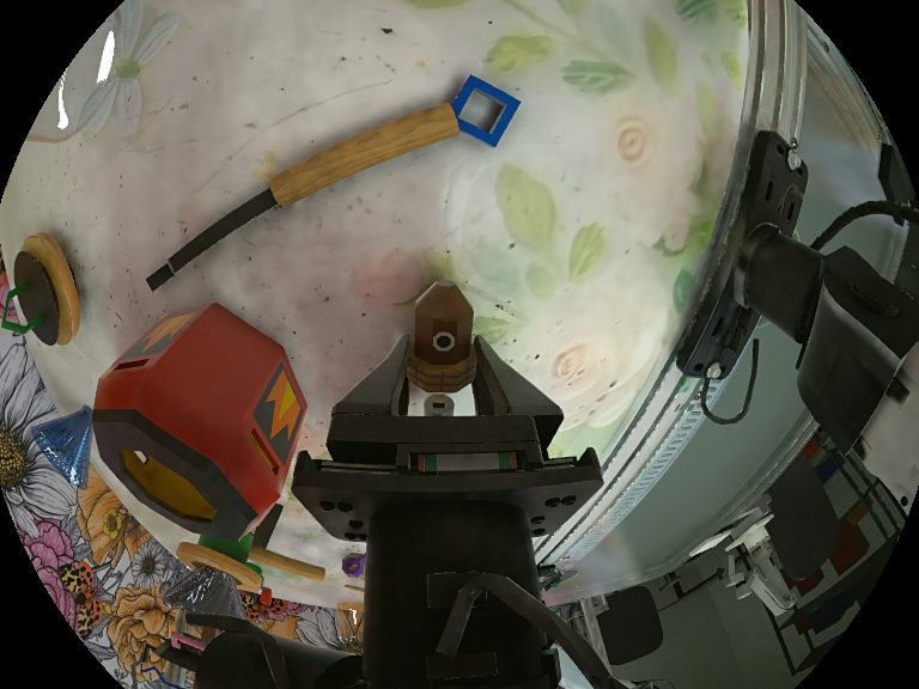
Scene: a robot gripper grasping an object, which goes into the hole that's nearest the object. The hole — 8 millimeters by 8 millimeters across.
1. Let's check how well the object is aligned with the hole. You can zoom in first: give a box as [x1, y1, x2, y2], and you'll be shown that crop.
[390, 330, 510, 450]
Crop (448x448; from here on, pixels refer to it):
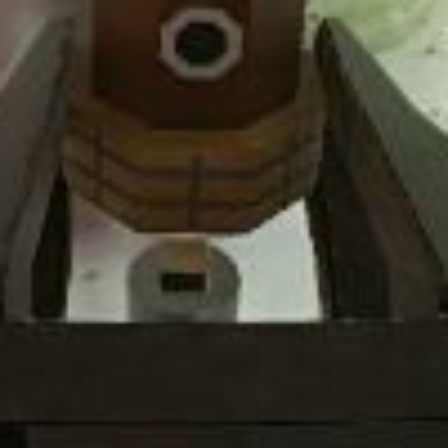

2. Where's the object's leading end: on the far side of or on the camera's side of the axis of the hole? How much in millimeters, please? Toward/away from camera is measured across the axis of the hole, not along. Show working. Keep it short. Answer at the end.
Leading end at (183, 258), hole at (184, 276)
Gap along the axis ≈ 8.8 mm
Pushed straight in, it lands at (182, 299)
Its miss has a component of 23.1 px towards the camera
Scale that way ≈ 4.19 px/mm
Offset = 23.1 / 4.19 = 5.5 mm
=> 5.5 mm to the camera's side
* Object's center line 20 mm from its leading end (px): (189, 151)
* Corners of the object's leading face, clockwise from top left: (161, 243), (205, 244), (207, 273), (161, 272)
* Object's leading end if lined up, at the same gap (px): (185, 235)
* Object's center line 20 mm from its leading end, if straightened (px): (187, 154)
